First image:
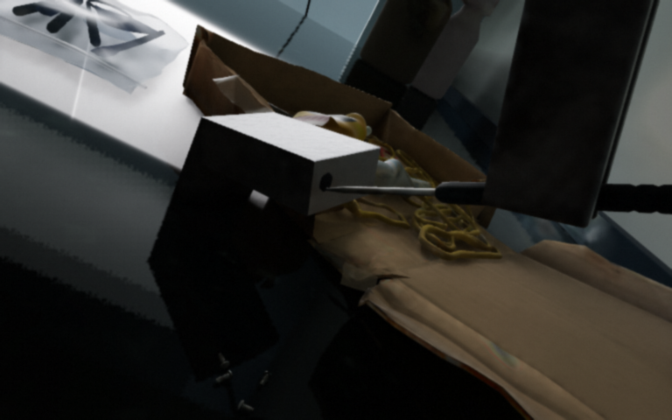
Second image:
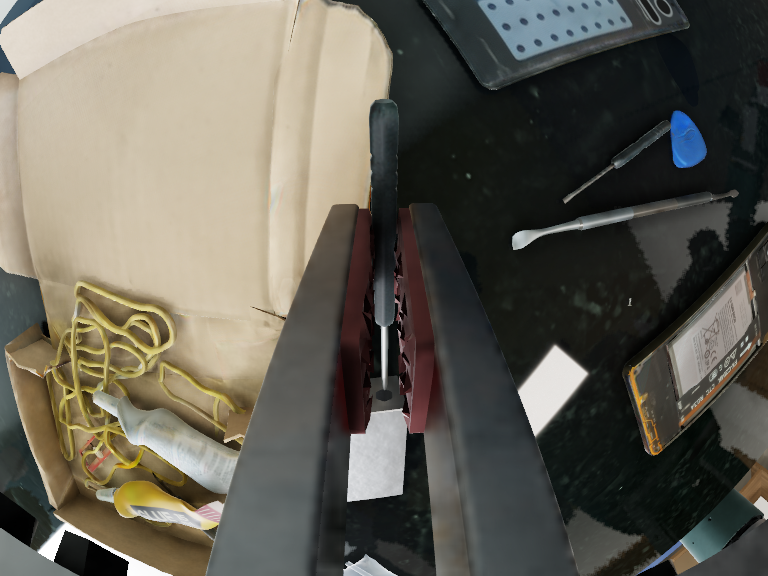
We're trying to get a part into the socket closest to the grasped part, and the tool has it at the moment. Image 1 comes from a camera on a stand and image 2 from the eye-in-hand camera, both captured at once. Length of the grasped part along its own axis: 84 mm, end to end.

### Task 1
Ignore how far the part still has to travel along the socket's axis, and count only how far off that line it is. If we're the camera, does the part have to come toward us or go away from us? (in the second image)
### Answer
toward us

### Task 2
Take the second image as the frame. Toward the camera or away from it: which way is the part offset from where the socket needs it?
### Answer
Away

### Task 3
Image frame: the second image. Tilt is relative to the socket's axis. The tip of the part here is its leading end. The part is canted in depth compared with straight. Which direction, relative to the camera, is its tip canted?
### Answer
Away from the camera

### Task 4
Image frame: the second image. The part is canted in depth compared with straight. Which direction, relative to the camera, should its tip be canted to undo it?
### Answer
Toward the camera
